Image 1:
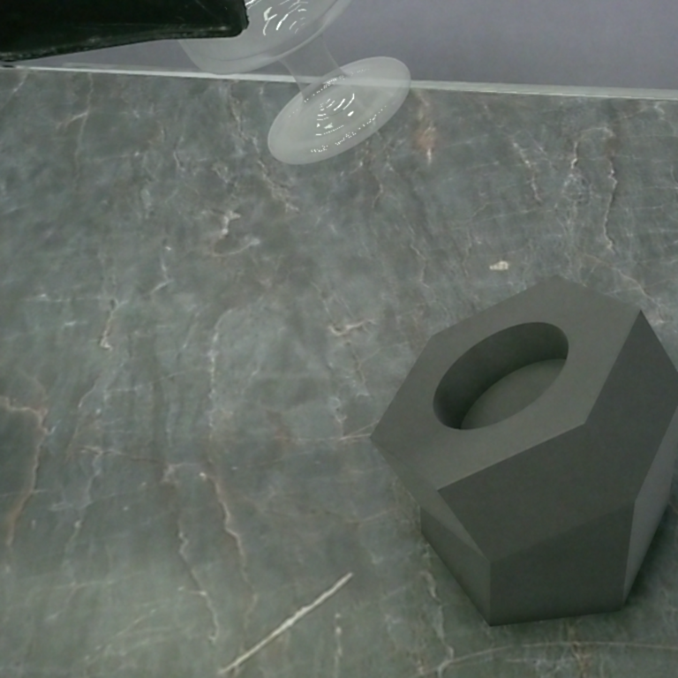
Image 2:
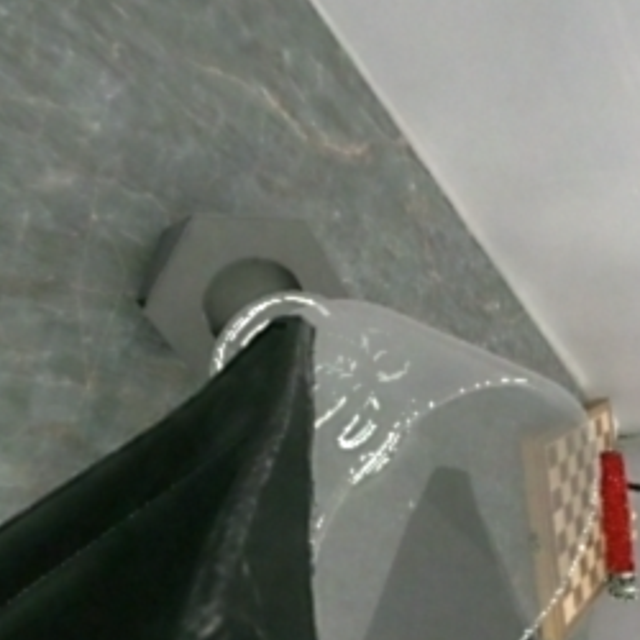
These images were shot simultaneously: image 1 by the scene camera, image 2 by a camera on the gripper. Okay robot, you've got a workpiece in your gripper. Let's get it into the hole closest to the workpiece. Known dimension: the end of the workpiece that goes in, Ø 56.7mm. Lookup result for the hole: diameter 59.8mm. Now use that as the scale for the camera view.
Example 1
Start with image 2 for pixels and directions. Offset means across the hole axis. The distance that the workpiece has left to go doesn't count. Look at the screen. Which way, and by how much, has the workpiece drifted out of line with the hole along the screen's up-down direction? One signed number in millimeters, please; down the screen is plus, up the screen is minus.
-6 mm
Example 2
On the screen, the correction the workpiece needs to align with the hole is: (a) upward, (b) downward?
(b) downward
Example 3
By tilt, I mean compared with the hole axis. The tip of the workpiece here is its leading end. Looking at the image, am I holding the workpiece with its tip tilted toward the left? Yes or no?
Yes
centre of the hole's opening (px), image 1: (499, 374)
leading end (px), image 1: (341, 115)
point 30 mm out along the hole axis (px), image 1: (462, 318)
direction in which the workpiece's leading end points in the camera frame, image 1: [0.47, 0.70, 0.54]
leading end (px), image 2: (289, 364)
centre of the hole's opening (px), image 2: (256, 306)
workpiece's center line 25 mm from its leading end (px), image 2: (312, 386)
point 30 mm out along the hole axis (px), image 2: (263, 318)
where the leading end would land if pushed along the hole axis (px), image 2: (250, 298)
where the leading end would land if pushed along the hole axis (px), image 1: (505, 363)
